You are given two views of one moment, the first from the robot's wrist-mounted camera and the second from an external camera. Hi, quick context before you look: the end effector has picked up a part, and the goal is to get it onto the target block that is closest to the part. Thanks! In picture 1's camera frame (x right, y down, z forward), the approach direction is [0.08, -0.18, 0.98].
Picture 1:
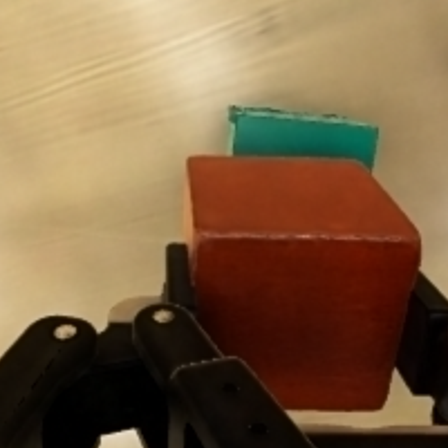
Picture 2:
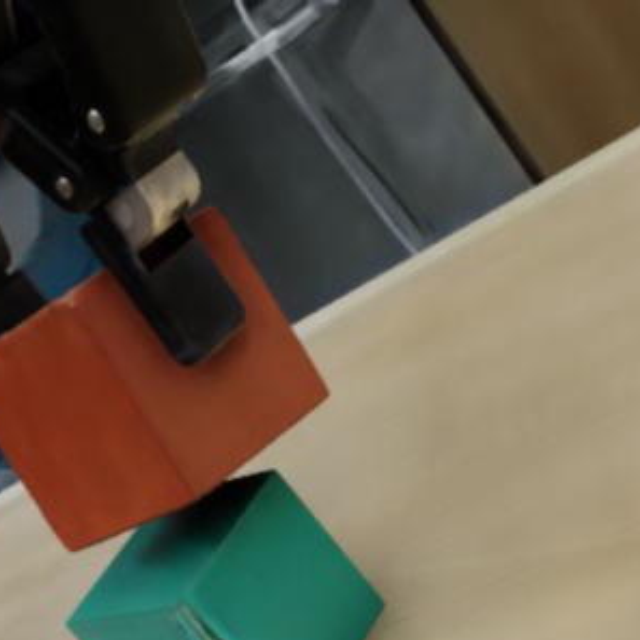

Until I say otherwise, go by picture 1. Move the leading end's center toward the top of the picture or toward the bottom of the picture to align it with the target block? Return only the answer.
Up
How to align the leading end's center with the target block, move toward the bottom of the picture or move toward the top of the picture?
Up
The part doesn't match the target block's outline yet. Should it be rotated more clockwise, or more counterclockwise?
It should be rotated more clockwise.
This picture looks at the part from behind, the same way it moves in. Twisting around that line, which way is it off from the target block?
Counterclockwise.
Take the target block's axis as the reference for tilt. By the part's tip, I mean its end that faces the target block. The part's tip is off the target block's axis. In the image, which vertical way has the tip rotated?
Up
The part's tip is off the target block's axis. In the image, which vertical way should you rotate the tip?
Down
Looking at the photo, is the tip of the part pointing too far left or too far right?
It's pointing too far left.
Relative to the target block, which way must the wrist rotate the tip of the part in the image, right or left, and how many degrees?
Right, 4.2 degrees
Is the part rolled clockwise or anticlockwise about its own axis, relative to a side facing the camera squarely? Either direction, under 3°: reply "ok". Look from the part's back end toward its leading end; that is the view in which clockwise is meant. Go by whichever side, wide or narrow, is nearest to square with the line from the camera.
Clockwise
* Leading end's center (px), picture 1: [264, 231]
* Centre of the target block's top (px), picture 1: [295, 189]
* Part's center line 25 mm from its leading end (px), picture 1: [278, 274]
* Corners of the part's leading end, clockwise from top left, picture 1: [185, 153], [358, 157], [333, 301], [179, 297]
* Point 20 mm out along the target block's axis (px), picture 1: [306, 201]
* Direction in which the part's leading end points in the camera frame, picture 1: [0.00, -0.42, 0.91]
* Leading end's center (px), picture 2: [199, 477]
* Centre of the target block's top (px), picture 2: [168, 546]
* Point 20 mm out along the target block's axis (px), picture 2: [113, 484]
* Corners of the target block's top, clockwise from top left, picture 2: [160, 494], [279, 464], [177, 608], [61, 625]
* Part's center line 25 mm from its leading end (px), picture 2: [140, 383]
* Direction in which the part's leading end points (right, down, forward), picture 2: [0.53, 0.84, 0.12]
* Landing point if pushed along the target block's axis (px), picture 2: [221, 502]
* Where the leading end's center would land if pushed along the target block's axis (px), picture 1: [261, 225]
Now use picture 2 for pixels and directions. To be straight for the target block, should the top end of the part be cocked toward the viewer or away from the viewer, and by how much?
Toward the viewer, 12.3°
